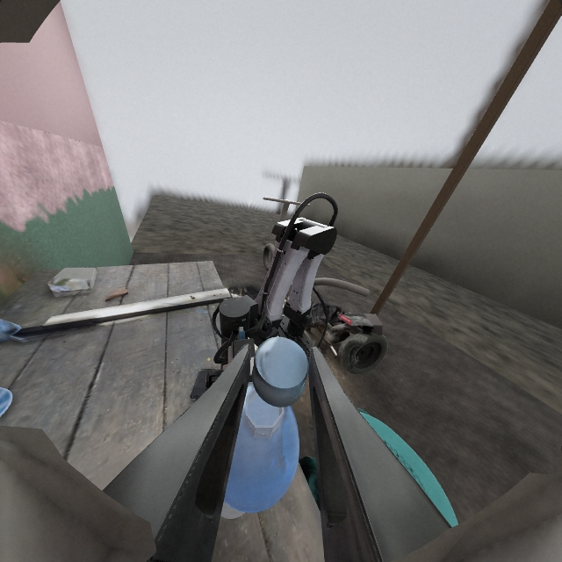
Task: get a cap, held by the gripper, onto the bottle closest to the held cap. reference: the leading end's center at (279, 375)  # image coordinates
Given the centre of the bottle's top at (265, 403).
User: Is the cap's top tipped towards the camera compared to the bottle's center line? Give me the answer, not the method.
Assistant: Yes
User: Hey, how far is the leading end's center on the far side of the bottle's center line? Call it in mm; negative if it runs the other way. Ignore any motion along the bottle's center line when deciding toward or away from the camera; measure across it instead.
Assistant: 4.4
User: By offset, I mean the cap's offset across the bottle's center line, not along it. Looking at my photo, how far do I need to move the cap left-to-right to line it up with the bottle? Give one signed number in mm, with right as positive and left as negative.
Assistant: -3.8 mm
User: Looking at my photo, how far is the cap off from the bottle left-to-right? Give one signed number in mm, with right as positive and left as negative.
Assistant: +3.8 mm
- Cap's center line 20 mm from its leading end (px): (283, 359)
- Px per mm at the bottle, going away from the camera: 1.6
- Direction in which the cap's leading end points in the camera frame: [-0.15, 0.79, 0.60]
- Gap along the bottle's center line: 29.7 mm
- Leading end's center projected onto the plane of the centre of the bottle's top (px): (272, 398)
